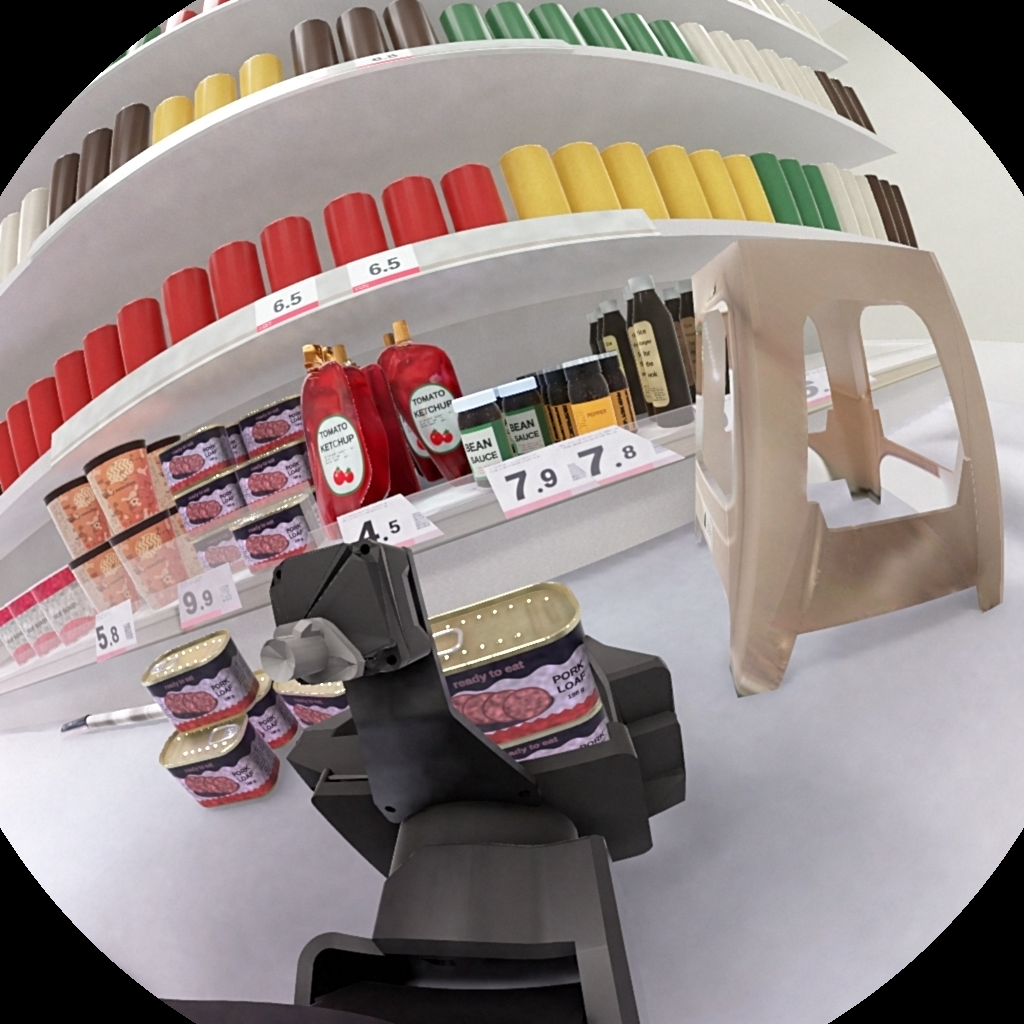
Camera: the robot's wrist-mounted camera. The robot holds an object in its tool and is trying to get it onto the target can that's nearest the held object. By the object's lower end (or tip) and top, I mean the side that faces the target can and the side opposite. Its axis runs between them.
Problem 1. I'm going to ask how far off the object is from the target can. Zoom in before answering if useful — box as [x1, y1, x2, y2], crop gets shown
[340, 490, 640, 790]
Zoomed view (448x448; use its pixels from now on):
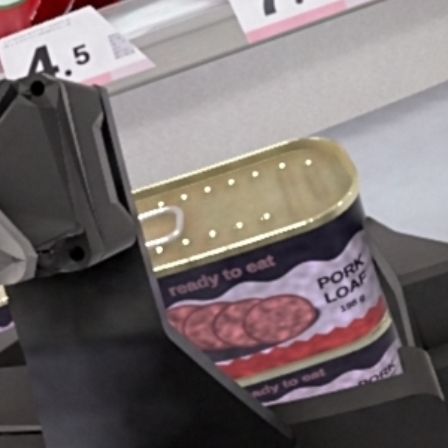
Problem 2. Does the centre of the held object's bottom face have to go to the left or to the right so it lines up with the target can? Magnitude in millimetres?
2.4 mm right
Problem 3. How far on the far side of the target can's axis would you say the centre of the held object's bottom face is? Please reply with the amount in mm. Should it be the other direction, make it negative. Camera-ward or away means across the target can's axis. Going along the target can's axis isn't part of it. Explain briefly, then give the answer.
Lower end at [261, 328], target can at [264, 319]
Gap along the axis ≈ 1.9 mm
Pushed straight on, it lands at [262, 331]
Its miss has a component of 10.8 px nearer to the camera
Scale that way ≈ 1.73 px/mm
Offset = 10.8 / 1.73 = 6.2 mm
Answer: -6.2
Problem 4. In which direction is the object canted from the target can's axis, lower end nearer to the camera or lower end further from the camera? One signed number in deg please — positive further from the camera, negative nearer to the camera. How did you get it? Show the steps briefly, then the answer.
If it were straight, the object would be seen about 47° from end-on
It's seen about 49° from end-on
Its top leans 49 - 47 = 2° further from the camera, so its lower end points nearer to the camera
Answer: -2
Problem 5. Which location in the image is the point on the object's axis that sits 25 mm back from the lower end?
[240, 280]
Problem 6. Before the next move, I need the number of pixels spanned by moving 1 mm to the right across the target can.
2.6
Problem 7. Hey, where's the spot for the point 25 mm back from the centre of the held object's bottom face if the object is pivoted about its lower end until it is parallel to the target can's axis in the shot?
[241, 281]
